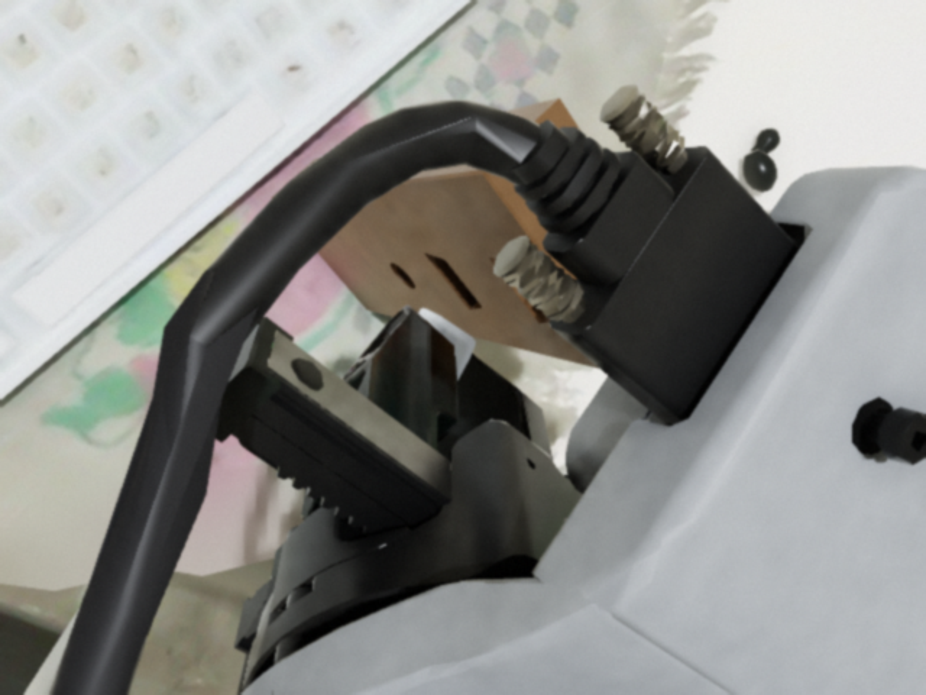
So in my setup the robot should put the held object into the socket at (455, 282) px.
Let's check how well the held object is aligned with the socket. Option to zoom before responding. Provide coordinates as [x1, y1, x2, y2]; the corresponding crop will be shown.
[360, 160, 590, 390]
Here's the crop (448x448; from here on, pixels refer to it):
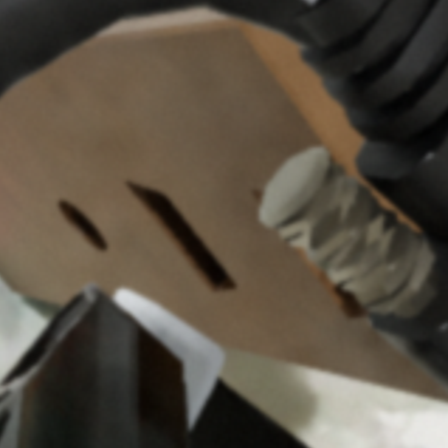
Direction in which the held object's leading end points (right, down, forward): [0.41, -0.87, 0.26]
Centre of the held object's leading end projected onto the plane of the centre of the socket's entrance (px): (242, 256)
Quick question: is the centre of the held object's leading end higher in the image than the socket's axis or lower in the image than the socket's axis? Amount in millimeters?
Lower, 6.7 mm
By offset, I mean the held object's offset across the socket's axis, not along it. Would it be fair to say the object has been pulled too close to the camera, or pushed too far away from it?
pulled
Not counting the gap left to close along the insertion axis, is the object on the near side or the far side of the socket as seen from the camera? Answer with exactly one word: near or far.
near
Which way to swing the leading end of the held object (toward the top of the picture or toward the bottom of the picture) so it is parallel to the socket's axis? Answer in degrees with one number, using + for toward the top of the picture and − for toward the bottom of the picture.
-18.7
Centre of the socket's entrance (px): (185, 239)
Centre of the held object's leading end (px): (181, 317)
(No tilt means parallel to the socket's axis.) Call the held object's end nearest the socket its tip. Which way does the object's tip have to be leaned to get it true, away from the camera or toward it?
Toward
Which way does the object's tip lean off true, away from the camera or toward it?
Away
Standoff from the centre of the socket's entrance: 11.1 mm
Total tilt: 19.0°
